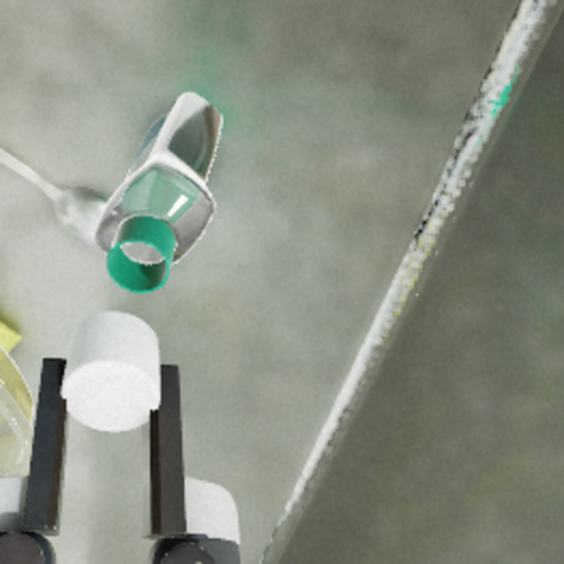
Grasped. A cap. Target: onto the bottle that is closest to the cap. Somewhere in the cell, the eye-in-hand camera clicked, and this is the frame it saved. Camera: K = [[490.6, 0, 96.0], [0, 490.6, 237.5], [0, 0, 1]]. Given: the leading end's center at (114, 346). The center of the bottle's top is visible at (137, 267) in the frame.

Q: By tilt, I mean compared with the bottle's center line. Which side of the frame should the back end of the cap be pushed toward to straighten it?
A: Left

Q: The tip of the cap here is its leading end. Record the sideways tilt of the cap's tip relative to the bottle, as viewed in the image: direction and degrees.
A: Left, 9°

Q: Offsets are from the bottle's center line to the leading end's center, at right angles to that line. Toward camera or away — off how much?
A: 4.3 mm away from the camera.

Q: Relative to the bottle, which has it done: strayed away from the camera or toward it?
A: away

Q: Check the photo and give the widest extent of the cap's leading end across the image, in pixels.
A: 89

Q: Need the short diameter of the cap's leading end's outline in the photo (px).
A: 67

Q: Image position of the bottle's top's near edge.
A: (145, 241)

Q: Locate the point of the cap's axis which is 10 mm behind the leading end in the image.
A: (112, 374)

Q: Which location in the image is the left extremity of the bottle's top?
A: (106, 257)

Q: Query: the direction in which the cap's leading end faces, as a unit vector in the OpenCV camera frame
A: [0.09, -0.49, 0.87]

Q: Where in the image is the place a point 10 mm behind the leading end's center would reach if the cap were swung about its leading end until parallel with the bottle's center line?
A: (105, 374)

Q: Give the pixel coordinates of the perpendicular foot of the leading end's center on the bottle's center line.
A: (116, 334)

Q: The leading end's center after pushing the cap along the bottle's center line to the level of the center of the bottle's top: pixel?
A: (135, 278)
